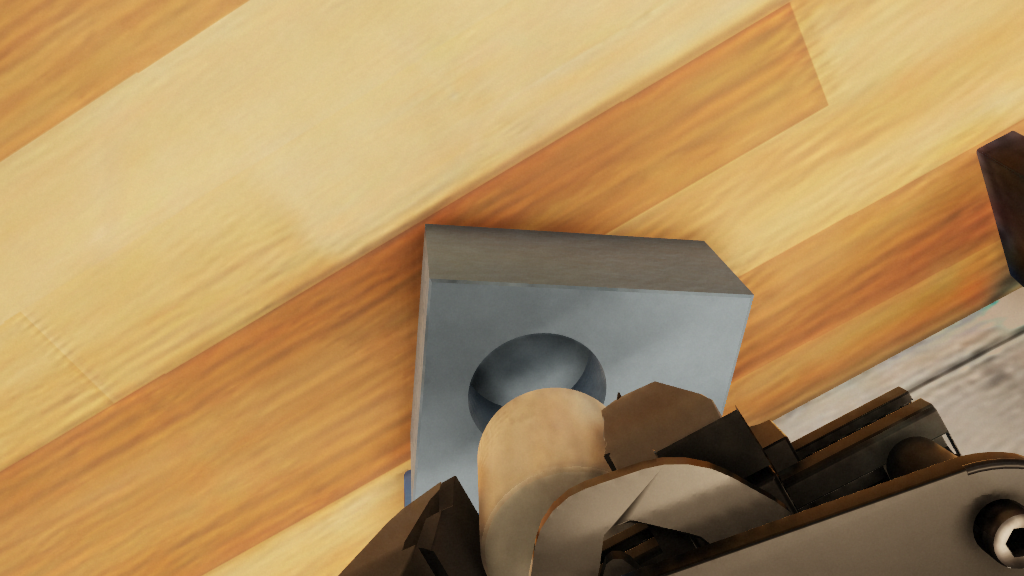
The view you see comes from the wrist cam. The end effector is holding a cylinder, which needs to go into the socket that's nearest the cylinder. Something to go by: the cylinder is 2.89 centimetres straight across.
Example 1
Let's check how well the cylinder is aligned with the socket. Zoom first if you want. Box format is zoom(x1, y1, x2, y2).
zoom(350, 220, 660, 530)
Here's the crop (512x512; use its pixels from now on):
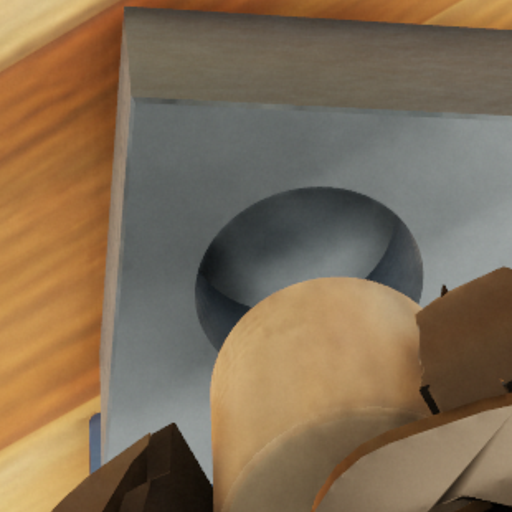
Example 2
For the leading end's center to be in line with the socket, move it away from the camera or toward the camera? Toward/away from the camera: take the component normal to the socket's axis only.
Away
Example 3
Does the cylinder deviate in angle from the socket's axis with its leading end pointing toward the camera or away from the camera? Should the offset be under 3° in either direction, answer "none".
Away
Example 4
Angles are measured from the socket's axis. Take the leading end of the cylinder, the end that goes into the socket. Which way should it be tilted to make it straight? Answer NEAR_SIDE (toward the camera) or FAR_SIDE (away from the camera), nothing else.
NEAR_SIDE
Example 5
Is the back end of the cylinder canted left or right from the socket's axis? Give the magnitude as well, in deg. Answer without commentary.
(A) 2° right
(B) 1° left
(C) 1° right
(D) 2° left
D
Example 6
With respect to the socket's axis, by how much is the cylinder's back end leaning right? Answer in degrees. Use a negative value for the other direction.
-2
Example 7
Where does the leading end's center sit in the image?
[333, 385]
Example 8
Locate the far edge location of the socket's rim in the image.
[335, 378]
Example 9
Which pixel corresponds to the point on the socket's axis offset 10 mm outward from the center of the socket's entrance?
[322, 330]
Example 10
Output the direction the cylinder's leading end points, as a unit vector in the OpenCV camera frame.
[-0.06, -0.29, 0.95]
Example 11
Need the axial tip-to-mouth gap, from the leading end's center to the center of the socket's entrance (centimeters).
2.68 cm
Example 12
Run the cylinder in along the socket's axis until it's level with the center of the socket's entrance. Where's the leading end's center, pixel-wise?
[299, 265]
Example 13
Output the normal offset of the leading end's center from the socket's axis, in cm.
0.42 cm
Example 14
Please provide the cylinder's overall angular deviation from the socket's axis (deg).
9°
